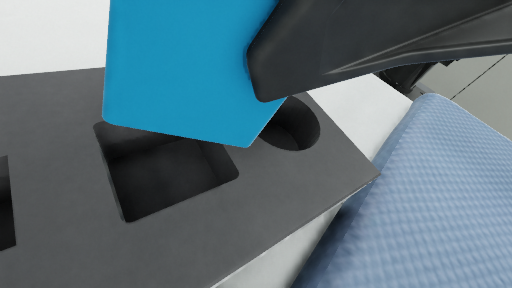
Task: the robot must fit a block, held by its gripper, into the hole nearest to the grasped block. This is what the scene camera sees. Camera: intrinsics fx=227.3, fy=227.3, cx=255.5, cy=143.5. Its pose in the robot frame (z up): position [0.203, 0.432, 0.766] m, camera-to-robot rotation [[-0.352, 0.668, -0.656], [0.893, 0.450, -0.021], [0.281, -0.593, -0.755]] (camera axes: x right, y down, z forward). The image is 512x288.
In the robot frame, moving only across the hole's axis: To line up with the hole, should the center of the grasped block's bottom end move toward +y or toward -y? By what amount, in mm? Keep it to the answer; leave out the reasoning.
3.9 mm -y

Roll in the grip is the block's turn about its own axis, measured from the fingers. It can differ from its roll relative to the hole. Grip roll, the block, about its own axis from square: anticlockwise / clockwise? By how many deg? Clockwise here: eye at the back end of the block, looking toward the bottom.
15 degrees clockwise

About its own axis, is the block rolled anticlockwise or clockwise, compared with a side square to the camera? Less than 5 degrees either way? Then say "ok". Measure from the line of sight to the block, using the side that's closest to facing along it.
anticlockwise

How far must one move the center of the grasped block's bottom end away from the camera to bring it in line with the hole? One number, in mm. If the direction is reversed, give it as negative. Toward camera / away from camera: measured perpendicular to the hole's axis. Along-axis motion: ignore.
-0.5

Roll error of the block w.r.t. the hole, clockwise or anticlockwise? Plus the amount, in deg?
23 degrees clockwise

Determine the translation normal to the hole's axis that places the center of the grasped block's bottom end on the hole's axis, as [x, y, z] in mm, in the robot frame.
[3.0, -3.9, 0.0]

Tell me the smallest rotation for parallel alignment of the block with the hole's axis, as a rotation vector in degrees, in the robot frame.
[10, 7, 0]

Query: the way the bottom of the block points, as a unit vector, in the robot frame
[0.12, -0.18, -0.98]
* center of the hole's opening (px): [168, 150]
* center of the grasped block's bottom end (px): [187, 89]
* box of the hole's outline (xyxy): [91, 102, 241, 226]
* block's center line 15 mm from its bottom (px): [206, 38]
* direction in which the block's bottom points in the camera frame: [-0.48, 0.58, 0.66]
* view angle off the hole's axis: 35 degrees
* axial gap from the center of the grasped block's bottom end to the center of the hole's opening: 27.6 mm
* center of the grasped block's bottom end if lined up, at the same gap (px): [167, 88]
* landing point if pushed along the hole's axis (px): [183, 149]
